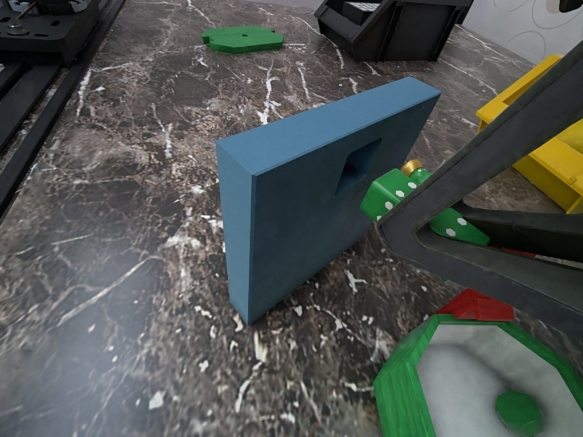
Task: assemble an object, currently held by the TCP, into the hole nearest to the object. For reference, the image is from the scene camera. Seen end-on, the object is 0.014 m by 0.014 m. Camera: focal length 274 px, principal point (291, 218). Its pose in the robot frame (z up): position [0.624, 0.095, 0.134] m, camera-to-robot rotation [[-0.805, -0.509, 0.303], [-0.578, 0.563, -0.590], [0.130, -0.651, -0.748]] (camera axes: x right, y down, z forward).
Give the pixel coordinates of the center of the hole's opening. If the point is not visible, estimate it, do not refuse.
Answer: (357, 167)

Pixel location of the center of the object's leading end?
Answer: (376, 187)

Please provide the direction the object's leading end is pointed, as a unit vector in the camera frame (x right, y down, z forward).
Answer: [-0.64, -0.65, 0.41]

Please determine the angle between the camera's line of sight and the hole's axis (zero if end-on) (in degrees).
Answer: 69

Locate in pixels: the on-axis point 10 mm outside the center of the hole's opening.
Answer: (380, 183)

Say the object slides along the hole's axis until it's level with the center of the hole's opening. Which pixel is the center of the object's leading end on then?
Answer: (356, 173)

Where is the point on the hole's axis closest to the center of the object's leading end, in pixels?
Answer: (378, 182)

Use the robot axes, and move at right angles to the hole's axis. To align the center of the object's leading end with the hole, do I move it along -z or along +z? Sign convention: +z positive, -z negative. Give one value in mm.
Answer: 3

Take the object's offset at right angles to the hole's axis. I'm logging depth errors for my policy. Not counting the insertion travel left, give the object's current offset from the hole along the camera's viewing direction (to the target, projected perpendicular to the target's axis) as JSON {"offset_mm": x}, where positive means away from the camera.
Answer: {"offset_mm": 2}

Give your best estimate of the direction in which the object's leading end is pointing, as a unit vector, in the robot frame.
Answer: [0.97, -0.24, 0.03]

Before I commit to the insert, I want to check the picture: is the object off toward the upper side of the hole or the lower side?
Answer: It's off toward the lower side in the picture.

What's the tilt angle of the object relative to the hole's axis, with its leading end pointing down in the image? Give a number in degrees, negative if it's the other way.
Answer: -2

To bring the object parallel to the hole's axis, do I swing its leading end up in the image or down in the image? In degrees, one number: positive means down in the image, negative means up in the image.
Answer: 2

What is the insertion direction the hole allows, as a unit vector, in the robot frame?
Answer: [0.98, -0.22, 0.00]

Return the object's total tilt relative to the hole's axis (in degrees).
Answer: 2
